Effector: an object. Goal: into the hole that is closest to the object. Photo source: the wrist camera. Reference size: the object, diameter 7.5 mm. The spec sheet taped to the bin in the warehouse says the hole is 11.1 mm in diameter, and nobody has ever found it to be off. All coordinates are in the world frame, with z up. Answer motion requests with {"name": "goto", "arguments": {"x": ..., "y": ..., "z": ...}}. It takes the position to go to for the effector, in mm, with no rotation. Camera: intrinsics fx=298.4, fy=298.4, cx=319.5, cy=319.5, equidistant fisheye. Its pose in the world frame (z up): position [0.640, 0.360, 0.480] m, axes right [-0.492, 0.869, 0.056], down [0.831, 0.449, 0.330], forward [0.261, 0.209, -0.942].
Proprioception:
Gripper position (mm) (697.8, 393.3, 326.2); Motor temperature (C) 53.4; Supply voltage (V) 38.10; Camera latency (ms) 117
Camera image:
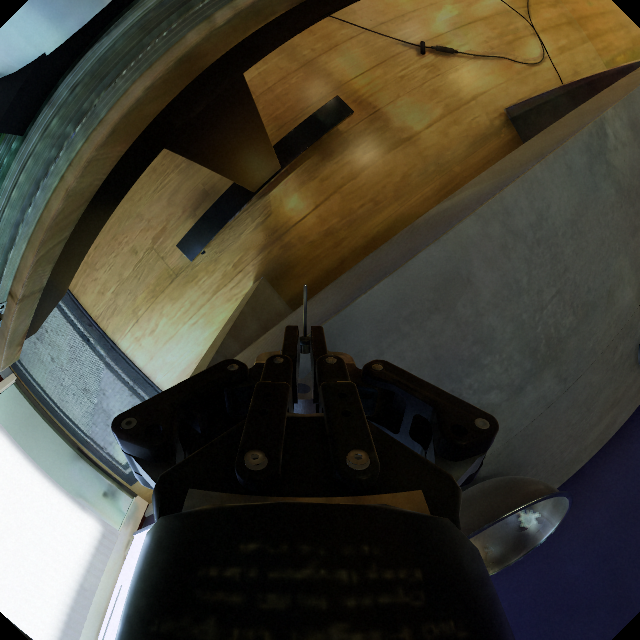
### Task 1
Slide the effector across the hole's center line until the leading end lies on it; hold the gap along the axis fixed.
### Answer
{"name": "goto", "arguments": {"x": 697.6, "y": 393.8, "z": 329.3}}
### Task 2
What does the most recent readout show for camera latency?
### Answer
117 ms
